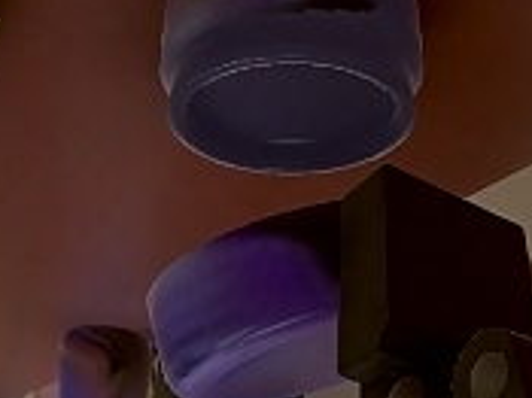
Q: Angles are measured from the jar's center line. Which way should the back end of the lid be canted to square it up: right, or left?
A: It should be canted left.
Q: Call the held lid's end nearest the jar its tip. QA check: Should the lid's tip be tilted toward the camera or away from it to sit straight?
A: The tip should be tilted 2° toward the camera.
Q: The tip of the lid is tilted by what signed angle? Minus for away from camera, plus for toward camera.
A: -2°
